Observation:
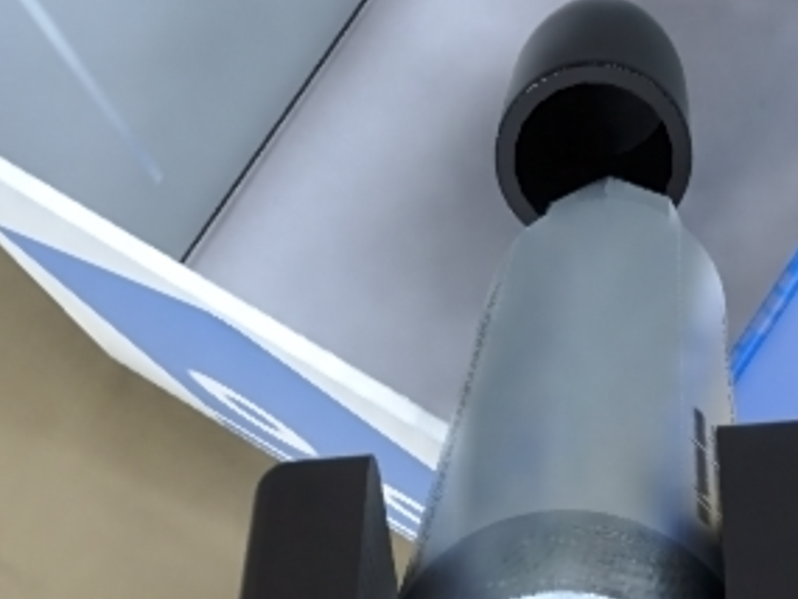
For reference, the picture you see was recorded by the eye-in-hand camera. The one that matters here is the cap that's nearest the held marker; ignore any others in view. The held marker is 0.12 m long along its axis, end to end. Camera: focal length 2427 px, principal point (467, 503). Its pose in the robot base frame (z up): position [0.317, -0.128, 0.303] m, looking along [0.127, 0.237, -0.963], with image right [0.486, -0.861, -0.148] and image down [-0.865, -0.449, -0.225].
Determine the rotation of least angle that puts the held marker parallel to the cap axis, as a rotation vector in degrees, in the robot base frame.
[3, -5, 0]
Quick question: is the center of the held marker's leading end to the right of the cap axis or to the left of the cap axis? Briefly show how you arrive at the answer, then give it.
Leading end at (612, 259), cap at (593, 160)
Gap along the axis ≈ 35.3 mm
Pushed straight in, it lands at (617, 155)
Its miss has a component of 24.1 px to the right
Scale that way ≈ 8.99 px/mm
Offset = 24.1 / 8.99 = 2.7 mm
Final answer: right
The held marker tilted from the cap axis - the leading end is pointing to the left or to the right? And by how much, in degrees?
1° right
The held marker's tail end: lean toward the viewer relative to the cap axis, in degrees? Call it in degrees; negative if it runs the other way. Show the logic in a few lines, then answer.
Leading end at (612, 259)
50 mm back along its center line: (596, 401)
If it were straight, that would be at (602, 464)
The difference has a component of 61.7 px toward the viewer
At about 11.64 px/mm, that's 61.7 / 11.64 = 5.3 mm
Its tail end leans asin(5.3 / 50) = 6° that way, so its leading end points away from the viewer
Final answer: +6
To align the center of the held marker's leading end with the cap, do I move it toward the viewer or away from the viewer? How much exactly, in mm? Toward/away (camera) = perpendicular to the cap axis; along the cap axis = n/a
0.7 mm away
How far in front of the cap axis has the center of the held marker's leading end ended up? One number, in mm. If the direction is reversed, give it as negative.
+0.7
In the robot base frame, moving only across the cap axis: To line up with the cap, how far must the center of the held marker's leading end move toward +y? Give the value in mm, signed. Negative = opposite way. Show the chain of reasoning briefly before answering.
Move to the right ≈ -2.7 mm, along [0.42, -0.90, -0.12]
Move away from the viewer ≈ 0.7 mm, along [-0.75, -0.27, -0.60]
y: -2.7 × -0.9 + 0.7 × -0.27 = 2.2 mm
Final answer: +2.2
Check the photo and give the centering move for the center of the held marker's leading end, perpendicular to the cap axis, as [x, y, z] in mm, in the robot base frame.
[-1.6, 2.2, -0.1]
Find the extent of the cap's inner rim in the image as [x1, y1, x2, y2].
[513, 81, 673, 235]
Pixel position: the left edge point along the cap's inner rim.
(513, 155)
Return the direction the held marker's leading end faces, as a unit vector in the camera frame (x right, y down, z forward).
[0.08, -0.32, 0.94]
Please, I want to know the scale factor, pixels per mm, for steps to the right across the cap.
9.0
